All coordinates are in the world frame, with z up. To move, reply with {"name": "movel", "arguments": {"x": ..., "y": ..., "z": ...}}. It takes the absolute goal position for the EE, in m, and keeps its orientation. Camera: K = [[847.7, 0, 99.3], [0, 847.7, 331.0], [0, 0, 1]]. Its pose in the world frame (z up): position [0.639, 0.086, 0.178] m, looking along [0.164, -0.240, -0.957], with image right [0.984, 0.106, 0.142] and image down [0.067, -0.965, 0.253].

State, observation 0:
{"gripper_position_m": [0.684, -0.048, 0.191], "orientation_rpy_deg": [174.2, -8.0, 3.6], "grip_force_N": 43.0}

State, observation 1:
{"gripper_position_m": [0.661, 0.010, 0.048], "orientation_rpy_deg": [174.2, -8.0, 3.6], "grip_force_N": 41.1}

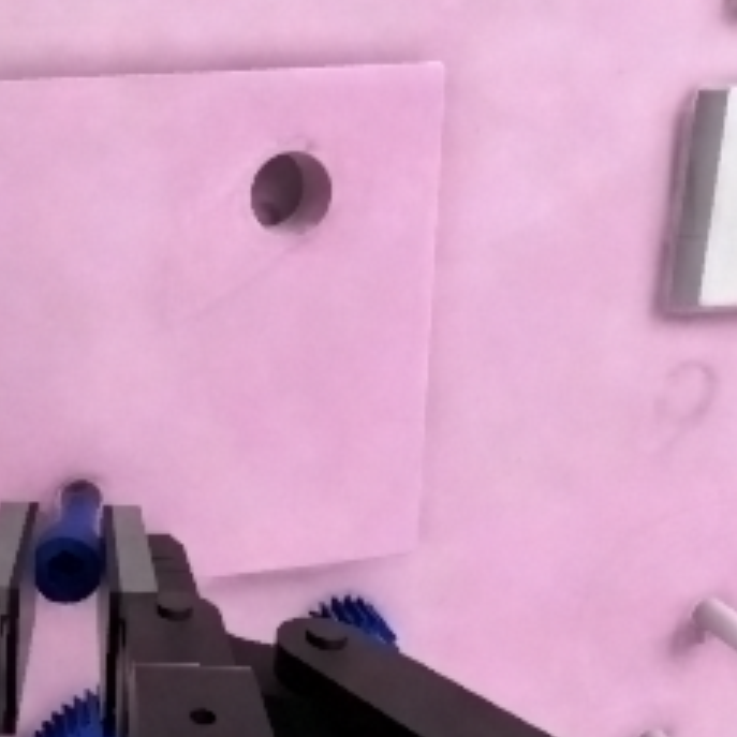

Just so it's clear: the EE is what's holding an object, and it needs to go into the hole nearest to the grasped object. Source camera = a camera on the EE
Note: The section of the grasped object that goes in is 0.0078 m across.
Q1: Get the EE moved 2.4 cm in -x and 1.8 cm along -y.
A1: {"name": "movel", "arguments": {"x": 0.637, "y": -0.008, "z": 0.048}}
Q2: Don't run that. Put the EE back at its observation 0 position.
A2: {"name": "movel", "arguments": {"x": 0.684, "y": -0.048, "z": 0.191}}
